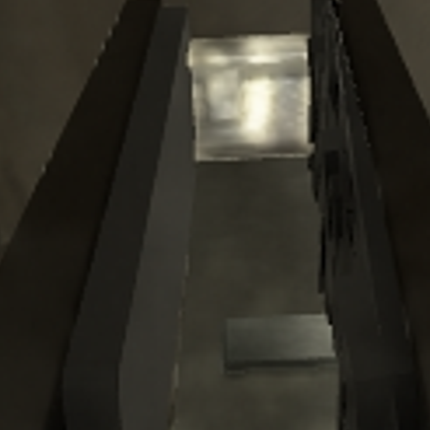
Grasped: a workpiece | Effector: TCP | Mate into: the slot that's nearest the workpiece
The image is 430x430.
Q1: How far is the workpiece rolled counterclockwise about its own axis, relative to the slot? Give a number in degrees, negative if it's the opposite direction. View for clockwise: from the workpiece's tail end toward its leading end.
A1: 1.2
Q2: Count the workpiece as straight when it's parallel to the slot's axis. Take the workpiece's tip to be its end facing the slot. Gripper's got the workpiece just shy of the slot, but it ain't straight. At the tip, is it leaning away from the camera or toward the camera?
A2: Toward
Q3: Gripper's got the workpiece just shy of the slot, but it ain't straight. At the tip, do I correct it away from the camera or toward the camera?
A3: Away
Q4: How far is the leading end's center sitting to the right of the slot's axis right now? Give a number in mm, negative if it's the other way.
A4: -3.3
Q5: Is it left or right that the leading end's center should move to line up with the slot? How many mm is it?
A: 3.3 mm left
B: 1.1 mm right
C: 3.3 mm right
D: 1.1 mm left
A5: C
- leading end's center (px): [255, 149]
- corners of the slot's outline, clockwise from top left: [220, 318], [364, 312], [371, 366], [217, 373]
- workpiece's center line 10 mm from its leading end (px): [251, 68]
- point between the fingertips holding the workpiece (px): [253, 77]
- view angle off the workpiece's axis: 55.6°
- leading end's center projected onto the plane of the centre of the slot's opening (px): [267, 346]
